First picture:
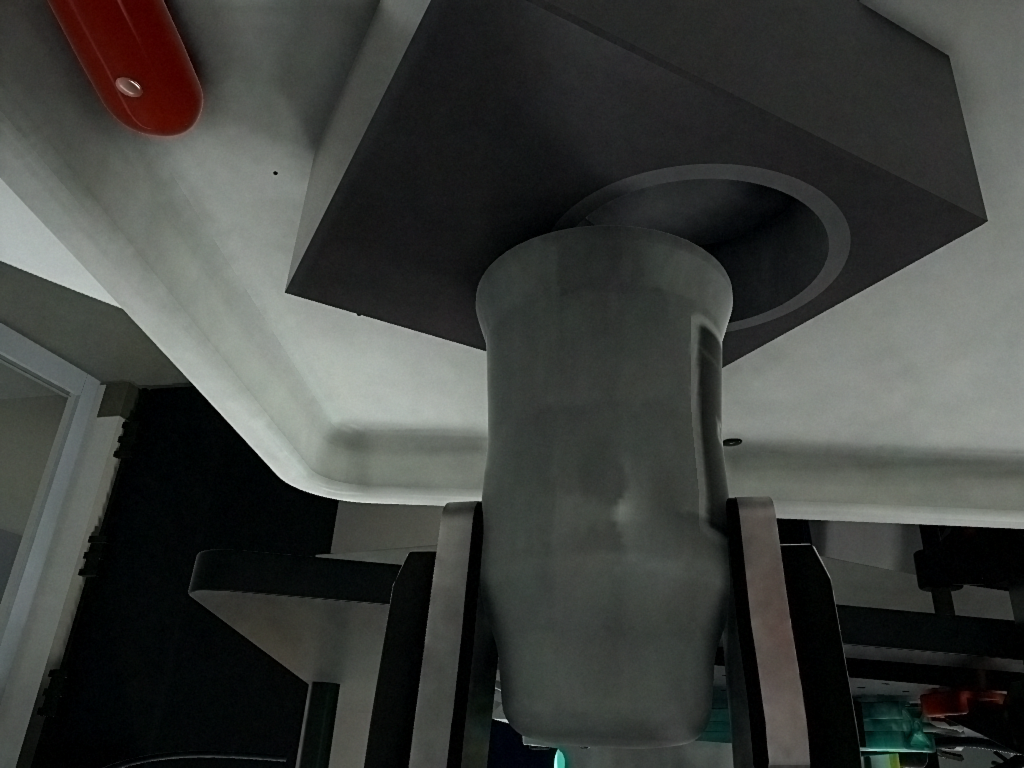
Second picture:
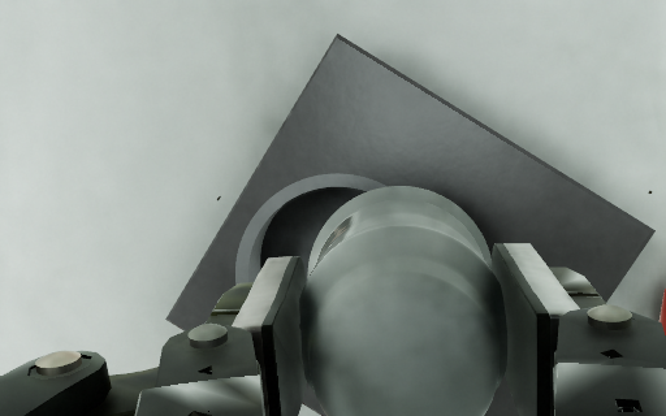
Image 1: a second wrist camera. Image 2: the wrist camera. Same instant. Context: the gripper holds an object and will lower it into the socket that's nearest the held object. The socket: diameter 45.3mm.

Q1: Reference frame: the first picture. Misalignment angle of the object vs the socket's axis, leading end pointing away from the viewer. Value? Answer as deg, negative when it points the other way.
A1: 0.0

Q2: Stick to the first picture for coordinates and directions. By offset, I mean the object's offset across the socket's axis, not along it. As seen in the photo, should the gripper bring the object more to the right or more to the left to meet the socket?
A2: It should bring it more to the right.

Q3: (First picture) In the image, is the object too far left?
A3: Yes

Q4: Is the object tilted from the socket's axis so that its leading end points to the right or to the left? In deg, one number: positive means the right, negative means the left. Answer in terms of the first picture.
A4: -1.2
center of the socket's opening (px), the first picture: (690, 264)
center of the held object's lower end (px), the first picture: (601, 298)
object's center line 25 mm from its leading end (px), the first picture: (603, 430)
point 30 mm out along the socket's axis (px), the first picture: (696, 422)
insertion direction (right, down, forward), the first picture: [0.06, -0.90, 0.43]
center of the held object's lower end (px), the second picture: (399, 276)
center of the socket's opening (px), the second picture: (337, 276)
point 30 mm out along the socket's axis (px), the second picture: (329, 304)
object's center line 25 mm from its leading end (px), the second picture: (400, 300)
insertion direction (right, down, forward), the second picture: [0.06, -0.11, 0.99]
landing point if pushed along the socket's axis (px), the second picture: (398, 271)
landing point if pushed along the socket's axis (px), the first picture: (602, 268)

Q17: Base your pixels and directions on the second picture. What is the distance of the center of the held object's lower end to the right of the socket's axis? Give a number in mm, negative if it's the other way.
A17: 15.3

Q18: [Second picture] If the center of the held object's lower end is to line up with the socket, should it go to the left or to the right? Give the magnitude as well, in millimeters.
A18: 15.3 mm left
